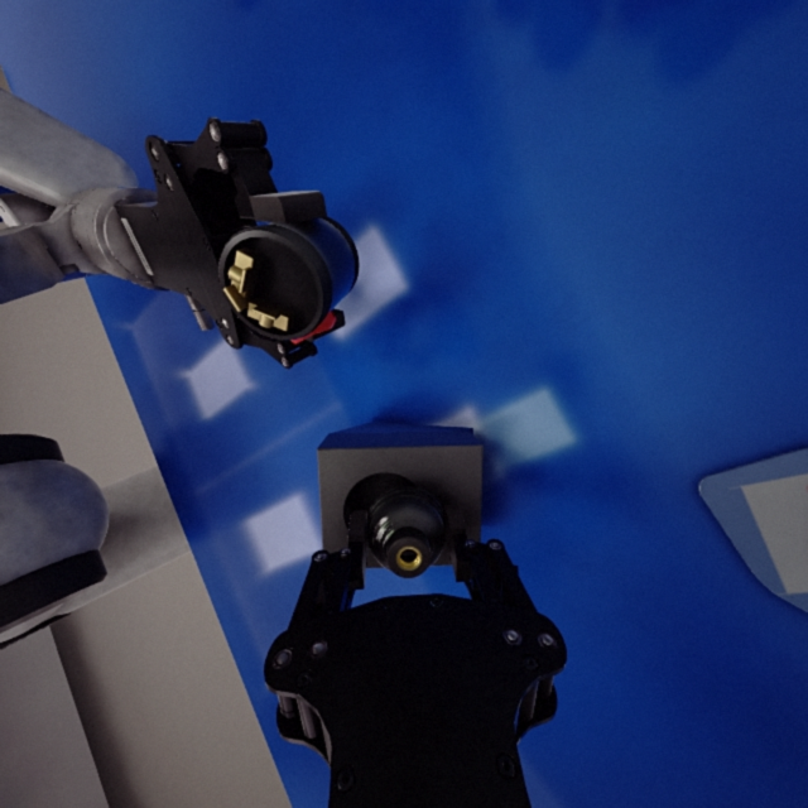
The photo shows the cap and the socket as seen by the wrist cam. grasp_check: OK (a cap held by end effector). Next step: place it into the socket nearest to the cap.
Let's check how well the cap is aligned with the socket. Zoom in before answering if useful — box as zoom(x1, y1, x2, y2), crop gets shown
zoom(300, 360, 530, 590)
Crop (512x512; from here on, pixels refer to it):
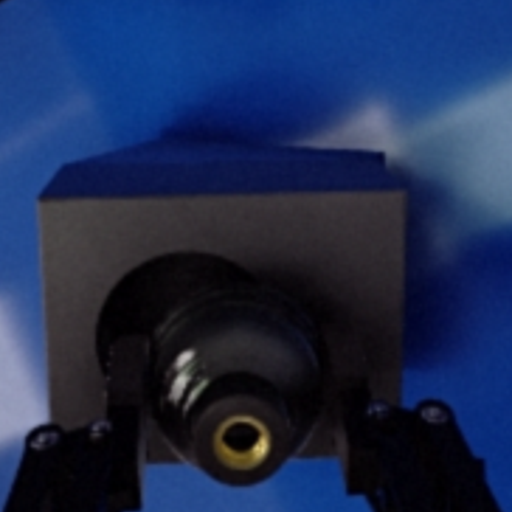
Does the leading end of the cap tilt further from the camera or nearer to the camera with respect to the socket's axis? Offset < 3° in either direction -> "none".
none
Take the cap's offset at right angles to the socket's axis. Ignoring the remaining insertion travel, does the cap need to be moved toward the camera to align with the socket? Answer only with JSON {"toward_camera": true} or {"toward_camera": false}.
{"toward_camera": true}
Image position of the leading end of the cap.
(234, 364)
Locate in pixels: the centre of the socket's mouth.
(188, 339)
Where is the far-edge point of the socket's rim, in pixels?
(191, 424)
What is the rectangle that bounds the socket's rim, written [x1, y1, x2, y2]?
[95, 251, 280, 424]
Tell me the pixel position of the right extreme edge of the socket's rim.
(280, 336)
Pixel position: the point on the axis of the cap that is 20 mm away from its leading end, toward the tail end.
(239, 411)
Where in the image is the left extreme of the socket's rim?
(95, 343)
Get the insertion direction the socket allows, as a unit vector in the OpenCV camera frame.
[-0.04, -0.15, 0.99]
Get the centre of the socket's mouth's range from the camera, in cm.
18.4 cm
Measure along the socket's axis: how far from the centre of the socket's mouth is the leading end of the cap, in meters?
0.004 m
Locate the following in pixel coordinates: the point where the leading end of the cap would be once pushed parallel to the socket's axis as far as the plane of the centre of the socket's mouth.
(234, 355)
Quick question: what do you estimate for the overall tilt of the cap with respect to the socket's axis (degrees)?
2°
